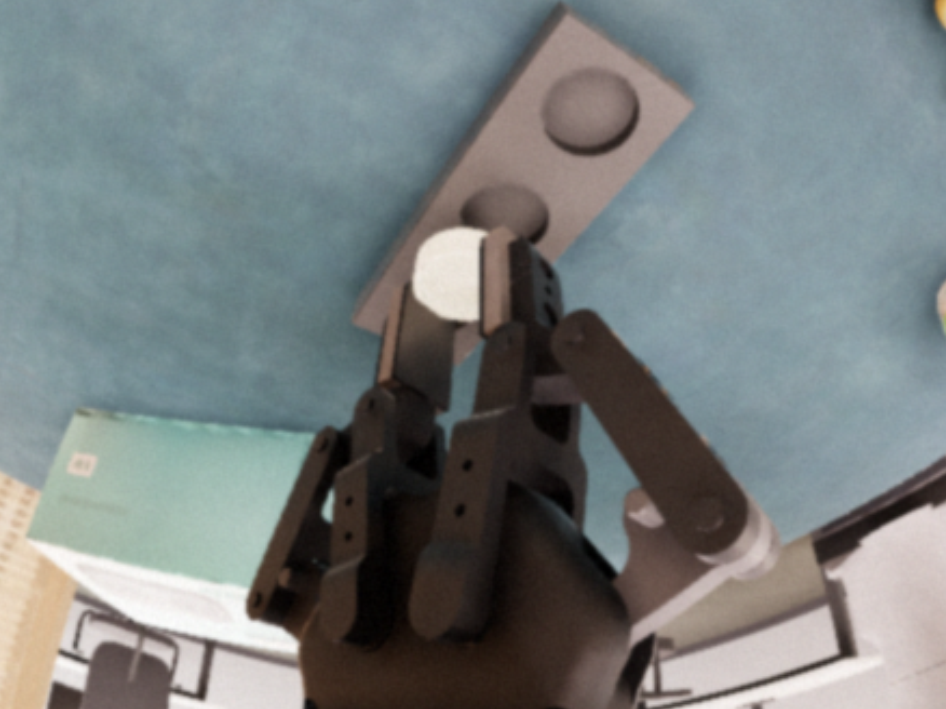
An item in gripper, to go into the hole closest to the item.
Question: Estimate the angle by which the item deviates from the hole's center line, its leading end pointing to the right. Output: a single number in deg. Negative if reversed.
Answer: +1
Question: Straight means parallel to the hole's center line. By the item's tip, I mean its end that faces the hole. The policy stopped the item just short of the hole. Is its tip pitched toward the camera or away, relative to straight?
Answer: Its tip is pitched toward the camera.
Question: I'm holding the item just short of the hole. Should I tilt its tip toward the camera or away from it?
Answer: Away from the camera.
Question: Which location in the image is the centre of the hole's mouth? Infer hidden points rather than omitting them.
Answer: x=504, y=220
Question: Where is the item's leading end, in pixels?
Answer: x=464, y=262
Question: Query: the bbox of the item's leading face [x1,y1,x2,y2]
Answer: [417, 226, 512, 294]
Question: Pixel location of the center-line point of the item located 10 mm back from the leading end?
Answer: x=463, y=286
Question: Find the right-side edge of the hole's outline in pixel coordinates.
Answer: x=549, y=220
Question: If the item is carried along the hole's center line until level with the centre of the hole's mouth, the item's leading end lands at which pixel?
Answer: x=465, y=220
